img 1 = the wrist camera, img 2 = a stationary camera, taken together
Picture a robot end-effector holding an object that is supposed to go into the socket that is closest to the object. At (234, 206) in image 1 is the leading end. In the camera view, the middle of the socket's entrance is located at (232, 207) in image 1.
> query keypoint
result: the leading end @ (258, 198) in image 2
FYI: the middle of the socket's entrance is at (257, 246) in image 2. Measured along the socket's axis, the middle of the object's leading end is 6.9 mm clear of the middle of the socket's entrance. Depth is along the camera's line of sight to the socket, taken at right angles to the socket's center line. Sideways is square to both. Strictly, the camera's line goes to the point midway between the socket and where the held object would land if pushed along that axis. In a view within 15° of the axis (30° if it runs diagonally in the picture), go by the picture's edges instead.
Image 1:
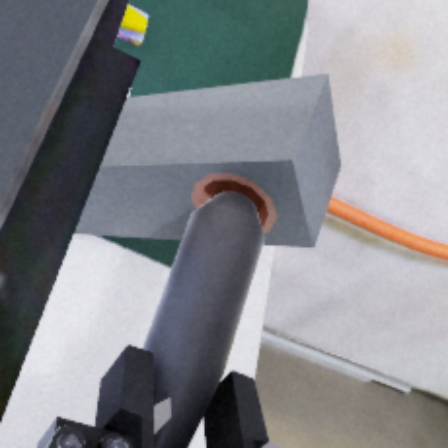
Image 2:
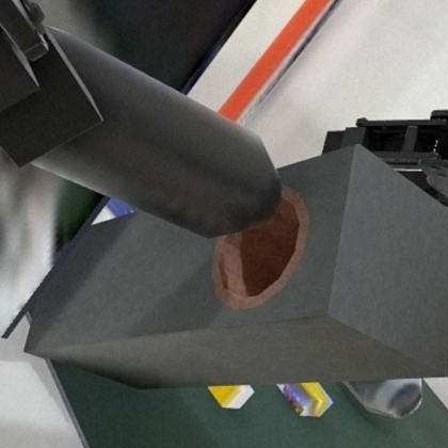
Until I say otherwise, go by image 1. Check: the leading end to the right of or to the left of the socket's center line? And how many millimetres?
right, 0.3 mm
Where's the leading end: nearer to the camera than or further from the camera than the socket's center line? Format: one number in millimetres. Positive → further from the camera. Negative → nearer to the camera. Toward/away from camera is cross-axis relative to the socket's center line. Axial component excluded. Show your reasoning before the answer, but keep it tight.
Image 1: leading end at (234, 206), socket at (232, 207)
Image 2: leading end at (258, 198), socket at (257, 246)
Let g be the gap along the axis, d the offset away from image 1's camera, and s the offset to the right in image 1
s ≈ 0.3 mm
In image 1 it looks -0.6 mm out along the axis: 0.76 g + 0.65 d = -0.6
In image 2 it looks -8.9 mm across the axis (down is positive): 1.0 d + 0.1 s = -8.9
Solving: g = 6.8 mm, d = -8.9 mm
So: -8.9
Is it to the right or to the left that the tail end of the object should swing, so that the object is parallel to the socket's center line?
left
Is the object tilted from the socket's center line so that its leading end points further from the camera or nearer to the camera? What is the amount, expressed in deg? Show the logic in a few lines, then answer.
If it were straight, the object would be seen about 49° from end-on
It's seen about 54° from end-on
Its tail end leans 54 - 49 = 5° further from the camera, so its leading end points nearer to the camera
So: nearer, 5°
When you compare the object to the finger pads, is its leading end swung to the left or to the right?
right
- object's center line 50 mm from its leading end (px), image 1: (186, 350)
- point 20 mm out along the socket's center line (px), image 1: (212, 252)
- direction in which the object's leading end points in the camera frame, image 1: [0.31, -0.85, 0.42]
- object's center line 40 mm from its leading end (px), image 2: (106, 126)
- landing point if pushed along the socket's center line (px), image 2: (280, 211)
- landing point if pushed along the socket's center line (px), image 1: (241, 190)
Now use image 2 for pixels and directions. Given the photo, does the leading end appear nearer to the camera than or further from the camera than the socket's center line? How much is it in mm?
nearer, 0.9 mm
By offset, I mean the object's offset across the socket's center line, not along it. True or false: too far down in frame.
False
